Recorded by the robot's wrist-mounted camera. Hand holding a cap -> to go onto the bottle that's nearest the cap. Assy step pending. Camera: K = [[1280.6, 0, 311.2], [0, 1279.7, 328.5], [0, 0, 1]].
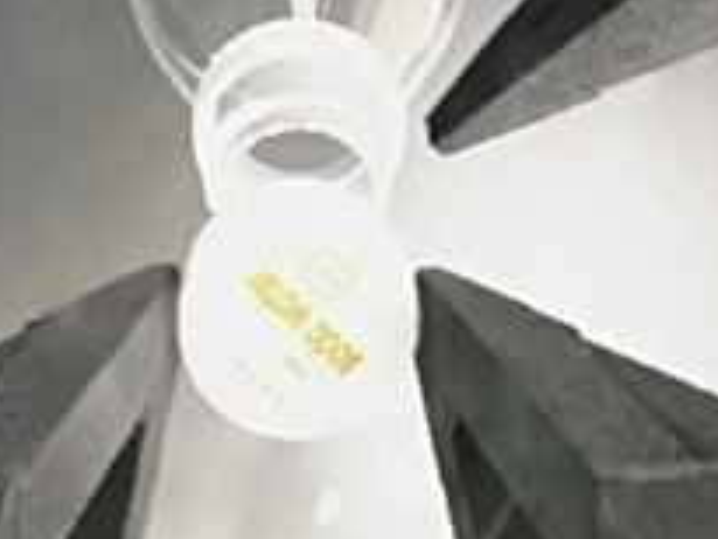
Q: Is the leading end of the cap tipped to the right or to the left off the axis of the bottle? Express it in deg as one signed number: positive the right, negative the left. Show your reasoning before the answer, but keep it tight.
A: Leading end at (297, 290)
10 mm back along its center line: (297, 309)
If it were straight, that would be at (297, 336)
The difference has a component of 0.5 px to the right
At about 7.78 px/mm, that's 0.5 / 7.78 = 0.1 mm
Its tail end leans asin(0.1 / 10) = 1° that way, so its leading end points to the left
Final answer: -1
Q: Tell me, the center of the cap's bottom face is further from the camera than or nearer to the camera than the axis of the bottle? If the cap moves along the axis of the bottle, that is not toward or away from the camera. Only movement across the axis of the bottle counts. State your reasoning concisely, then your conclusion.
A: Leading end at (297, 290), bottle at (298, 197)
Gap along the axis ≈ 11.1 mm
Pushed straight on, it lands at (296, 245)
Its miss has a component of 47.6 px further from the camera
Scale that way ≈ 6.0 px/mm
Offset = 47.6 / 6.0 = 7.9 mm
Final answer: Further
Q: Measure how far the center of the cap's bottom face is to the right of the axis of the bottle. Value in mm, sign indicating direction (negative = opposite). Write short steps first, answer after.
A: Leading end at (297, 290), bottle at (298, 197)
Gap along the axis ≈ 11.1 mm
Pushed straight on, it lands at (296, 245)
Its miss has a component of 2.5 px to the left
Scale that way ≈ 7.12 px/mm
Offset = 2.5 / 7.12 = 0.4 mm
Final answer: -0.4
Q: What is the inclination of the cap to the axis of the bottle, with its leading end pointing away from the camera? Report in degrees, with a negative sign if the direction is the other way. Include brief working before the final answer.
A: If it were straight, the cap would be seen about 36° from end-on
It's seen about 14° from end-on
Its tail end leans 36 - 14 = 22° nearer to the camera, so its leading end points further from the camera
Final answer: 22
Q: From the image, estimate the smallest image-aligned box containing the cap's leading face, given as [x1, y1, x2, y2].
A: [184, 178, 409, 397]
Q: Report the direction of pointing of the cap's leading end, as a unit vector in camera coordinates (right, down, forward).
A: [-0.02, -0.27, 0.96]
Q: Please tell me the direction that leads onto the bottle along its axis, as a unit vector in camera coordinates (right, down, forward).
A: [-0.01, -0.61, 0.79]
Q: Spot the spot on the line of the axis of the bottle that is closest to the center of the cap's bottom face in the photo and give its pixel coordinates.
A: (299, 241)
